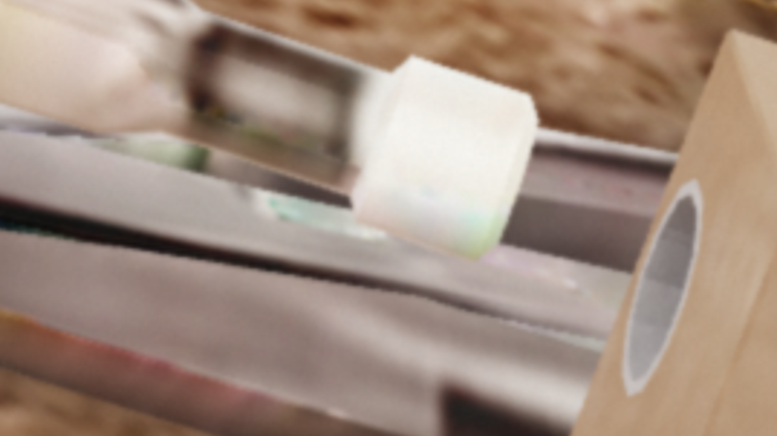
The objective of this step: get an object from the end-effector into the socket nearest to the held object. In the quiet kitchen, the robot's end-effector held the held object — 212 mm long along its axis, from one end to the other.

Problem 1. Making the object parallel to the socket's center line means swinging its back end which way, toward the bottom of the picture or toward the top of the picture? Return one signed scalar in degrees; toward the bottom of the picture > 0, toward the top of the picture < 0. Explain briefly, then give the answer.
Leading end at [516, 184]
50 mm back along its center line: [98, 44]
If it were straight, that would be at [96, 54]
The difference has a component of 10.5 px toward the top of the picture
At about 8.88 px/mm, that's 10.5 / 8.88 = 1.2 mm
Its back end leans asin(1.2 / 50) = 1° that way, so its leading end points toward the bottom of the picture
Answer: 1
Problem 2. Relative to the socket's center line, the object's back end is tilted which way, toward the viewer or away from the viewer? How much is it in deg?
away, 8°
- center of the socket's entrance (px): [662, 287]
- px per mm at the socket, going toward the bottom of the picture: 8.7
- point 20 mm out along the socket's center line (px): [498, 237]
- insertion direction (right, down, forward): [0.93, 0.30, 0.20]
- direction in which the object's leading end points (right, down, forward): [0.95, 0.32, 0.07]
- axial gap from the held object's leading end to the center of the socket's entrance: 20.0 mm
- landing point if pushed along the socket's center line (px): [680, 234]
